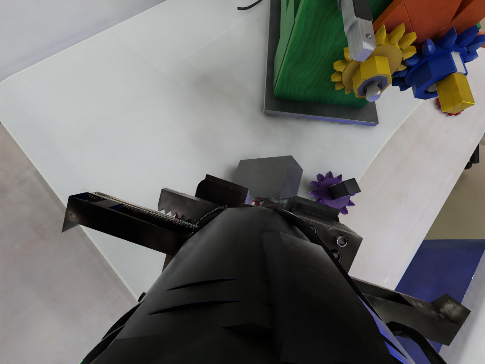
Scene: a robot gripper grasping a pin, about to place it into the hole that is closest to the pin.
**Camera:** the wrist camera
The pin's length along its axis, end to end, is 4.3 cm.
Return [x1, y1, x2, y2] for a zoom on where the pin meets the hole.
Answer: [200, 150, 300, 250]
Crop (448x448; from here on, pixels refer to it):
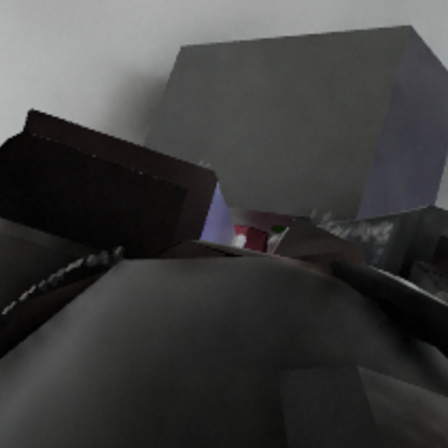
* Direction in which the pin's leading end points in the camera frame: [0.31, -0.92, 0.24]
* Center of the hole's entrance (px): [299, 237]
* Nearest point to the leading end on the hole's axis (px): [297, 244]
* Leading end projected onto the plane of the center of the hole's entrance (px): [257, 224]
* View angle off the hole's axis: 78°
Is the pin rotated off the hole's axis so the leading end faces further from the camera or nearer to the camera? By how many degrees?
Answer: Nearer, 3°
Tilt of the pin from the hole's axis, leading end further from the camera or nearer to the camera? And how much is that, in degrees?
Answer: Nearer, 3°
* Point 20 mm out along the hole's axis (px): [272, 327]
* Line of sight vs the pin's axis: 81°
